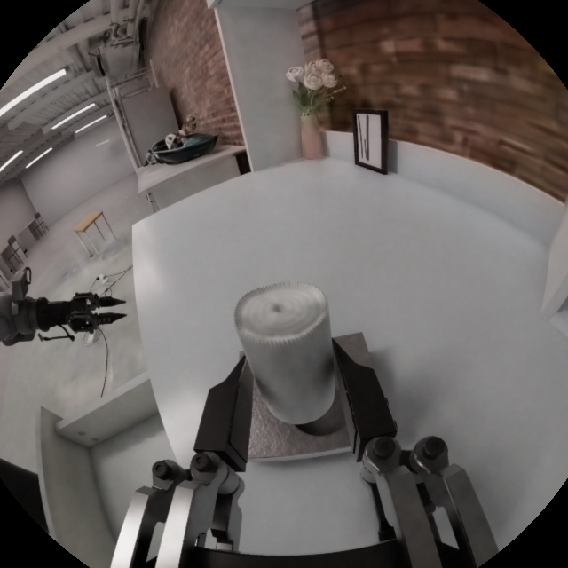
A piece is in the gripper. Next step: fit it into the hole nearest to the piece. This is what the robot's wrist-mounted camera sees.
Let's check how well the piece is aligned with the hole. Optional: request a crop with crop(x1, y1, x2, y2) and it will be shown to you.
crop(210, 240, 440, 470)
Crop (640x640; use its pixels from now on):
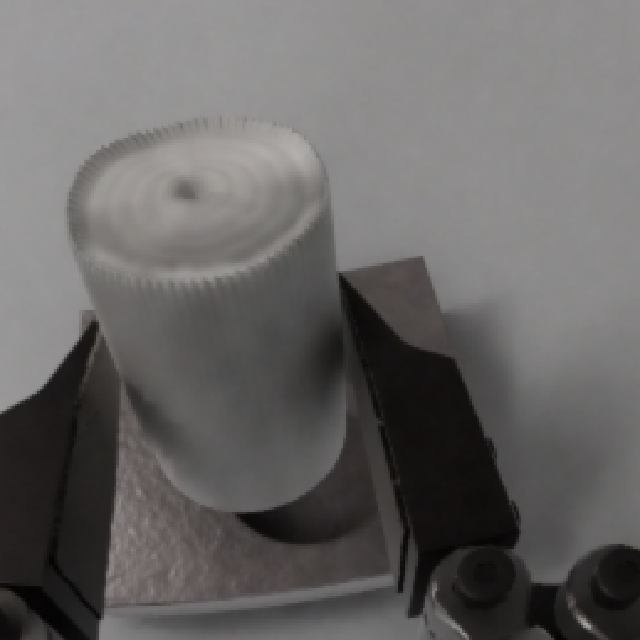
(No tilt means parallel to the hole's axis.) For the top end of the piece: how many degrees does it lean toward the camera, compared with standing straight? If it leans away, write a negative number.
-12°
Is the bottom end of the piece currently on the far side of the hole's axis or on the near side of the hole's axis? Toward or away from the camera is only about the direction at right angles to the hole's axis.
far side
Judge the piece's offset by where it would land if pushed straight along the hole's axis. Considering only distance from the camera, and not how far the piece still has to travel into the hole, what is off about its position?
It is too far from the camera
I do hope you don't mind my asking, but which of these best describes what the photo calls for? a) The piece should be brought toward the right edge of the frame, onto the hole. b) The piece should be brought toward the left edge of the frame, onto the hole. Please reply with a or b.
a
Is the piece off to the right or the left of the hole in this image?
The left
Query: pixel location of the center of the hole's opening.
x=305, y=455
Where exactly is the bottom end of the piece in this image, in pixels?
x=250, y=431
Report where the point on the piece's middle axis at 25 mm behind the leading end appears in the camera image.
x=232, y=357
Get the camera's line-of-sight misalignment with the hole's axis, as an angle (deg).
17
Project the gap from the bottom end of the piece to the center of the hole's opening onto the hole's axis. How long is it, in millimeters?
19 mm
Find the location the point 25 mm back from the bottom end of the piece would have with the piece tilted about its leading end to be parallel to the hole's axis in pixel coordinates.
x=235, y=382
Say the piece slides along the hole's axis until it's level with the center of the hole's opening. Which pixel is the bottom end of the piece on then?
x=258, y=458
